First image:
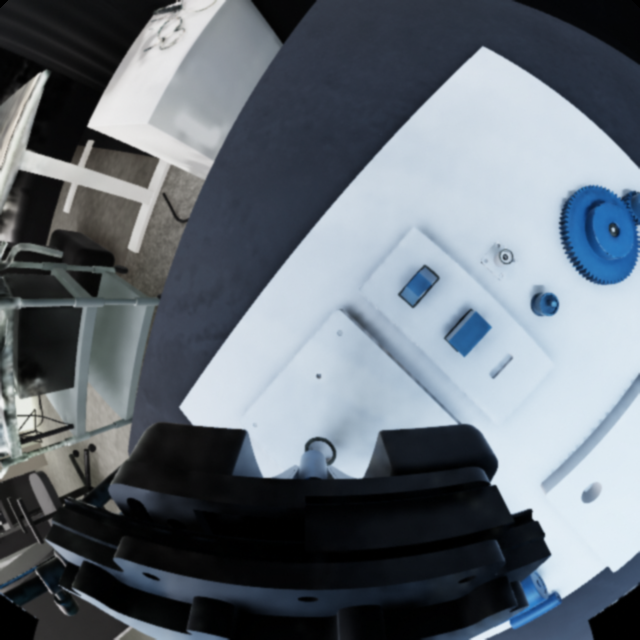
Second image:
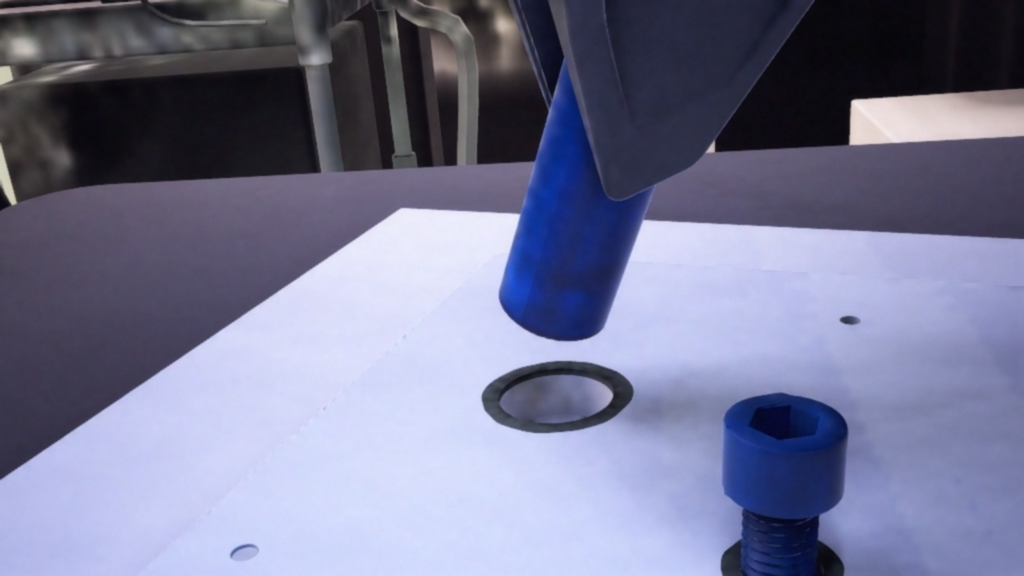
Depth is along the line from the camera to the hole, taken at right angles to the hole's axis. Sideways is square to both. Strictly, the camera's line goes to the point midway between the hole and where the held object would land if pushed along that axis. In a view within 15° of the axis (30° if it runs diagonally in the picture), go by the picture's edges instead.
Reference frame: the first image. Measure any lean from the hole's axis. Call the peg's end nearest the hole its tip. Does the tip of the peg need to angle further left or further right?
Further right
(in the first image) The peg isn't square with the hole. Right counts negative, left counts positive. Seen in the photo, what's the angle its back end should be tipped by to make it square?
10°
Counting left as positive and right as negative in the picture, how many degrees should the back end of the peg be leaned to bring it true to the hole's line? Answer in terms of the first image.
10°
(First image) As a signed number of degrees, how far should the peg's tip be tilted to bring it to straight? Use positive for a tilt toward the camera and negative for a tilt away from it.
+21°
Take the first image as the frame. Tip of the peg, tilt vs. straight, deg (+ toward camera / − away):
-21°
